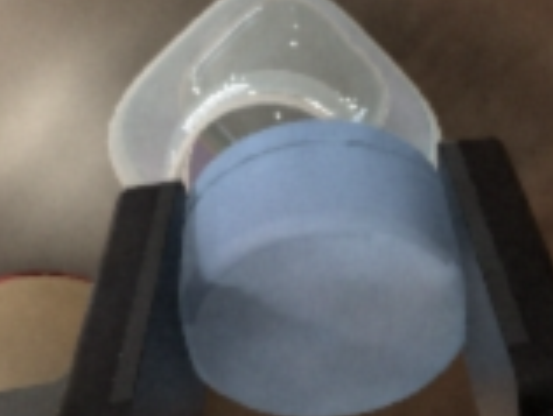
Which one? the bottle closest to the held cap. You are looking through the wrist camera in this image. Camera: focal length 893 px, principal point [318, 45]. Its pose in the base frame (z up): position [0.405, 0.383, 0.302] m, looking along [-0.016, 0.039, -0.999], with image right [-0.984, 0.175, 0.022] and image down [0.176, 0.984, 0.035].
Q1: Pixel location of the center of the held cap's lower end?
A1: [317, 222]
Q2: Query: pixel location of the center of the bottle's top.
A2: [267, 198]
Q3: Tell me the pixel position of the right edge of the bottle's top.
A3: [369, 198]
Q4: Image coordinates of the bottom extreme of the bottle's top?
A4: [267, 299]
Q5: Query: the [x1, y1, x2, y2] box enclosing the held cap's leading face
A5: [181, 116, 449, 313]
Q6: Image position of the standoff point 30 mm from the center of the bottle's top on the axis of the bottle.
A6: [256, 261]
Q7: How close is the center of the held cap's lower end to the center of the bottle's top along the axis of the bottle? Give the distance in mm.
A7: Hard to tell from nearly end-on: about 10 to 23 mm. A look from the side would settle it.
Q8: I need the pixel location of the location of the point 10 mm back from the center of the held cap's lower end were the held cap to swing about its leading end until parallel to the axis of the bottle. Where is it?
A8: [319, 245]
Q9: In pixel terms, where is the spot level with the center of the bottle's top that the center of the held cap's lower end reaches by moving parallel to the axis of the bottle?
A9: [314, 196]
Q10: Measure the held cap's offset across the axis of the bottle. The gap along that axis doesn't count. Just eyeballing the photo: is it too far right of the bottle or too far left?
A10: It's too far right.
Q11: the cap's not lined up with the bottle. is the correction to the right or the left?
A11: to the left
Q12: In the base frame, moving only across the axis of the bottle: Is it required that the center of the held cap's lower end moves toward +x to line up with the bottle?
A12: Yes
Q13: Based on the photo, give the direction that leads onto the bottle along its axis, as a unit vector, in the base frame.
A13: [0.00, 0.00, -1.00]
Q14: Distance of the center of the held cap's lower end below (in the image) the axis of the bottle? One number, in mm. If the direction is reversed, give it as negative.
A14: -0.3
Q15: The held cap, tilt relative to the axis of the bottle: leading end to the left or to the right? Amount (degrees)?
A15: 3° left
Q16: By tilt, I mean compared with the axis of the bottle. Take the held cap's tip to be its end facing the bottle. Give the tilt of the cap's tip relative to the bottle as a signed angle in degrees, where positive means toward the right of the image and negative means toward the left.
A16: -3°
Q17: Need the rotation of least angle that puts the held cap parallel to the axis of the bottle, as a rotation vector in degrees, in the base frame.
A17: [31, -3, 0]
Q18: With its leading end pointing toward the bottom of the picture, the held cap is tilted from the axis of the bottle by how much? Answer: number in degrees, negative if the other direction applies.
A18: -31
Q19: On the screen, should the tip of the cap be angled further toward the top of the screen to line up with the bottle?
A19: No
